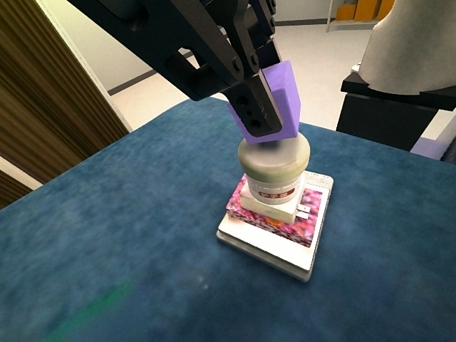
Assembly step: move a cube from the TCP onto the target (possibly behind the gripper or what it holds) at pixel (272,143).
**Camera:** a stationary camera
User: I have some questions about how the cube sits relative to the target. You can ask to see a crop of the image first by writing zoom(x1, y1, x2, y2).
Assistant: zoom(220, 80, 340, 200)
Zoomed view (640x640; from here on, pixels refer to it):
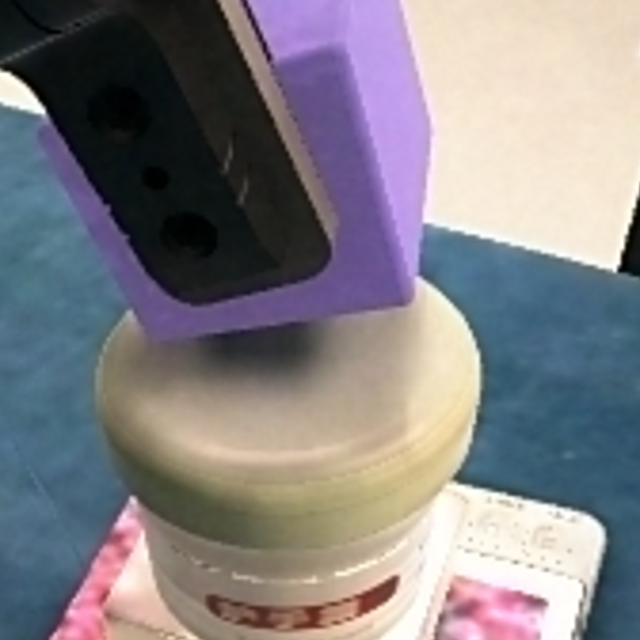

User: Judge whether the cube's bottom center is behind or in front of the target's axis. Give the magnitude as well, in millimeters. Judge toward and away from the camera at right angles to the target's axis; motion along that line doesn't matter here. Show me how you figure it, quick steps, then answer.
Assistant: Bottom at (292, 239), target at (278, 340)
Gap along the axis ≈ 10.5 mm
Pushed straight on, it lands at (293, 298)
Its miss has a component of 41.9 px away from the viewer
Scale that way ≈ 4.29 px/mm
Offset = 41.9 / 4.29 = 9.8 mm
Final answer: Behind, 9.8 mm

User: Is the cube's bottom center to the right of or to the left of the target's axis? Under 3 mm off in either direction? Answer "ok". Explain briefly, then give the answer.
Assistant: Bottom at (292, 239), target at (278, 340)
Gap along the axis ≈ 10.5 mm
Pushed straight on, it lands at (293, 298)
Its miss has a component of 15.5 px to the right
Scale that way ≈ 7.0 px/mm
Offset = 15.5 / 7.0 = 2.2 mm
Final answer: ok

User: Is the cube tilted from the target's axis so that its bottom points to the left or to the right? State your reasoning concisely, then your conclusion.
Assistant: Bottom at (292, 239)
10 mm back along its center line: (271, 181)
If it were straight, that would be at (291, 176)
The difference has a component of 20.1 px to the left
At about 7.62 px/mm, that's 20.1 / 7.62 = 2.6 mm
Its back end leans asin(2.6 / 10) = 15° that way, so its bottom points to the right
Final answer: Right
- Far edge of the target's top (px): (277, 241)
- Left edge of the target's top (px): (109, 349)
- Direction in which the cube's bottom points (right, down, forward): [0.45, 0.63, 0.64]
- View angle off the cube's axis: 56°
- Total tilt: 15°
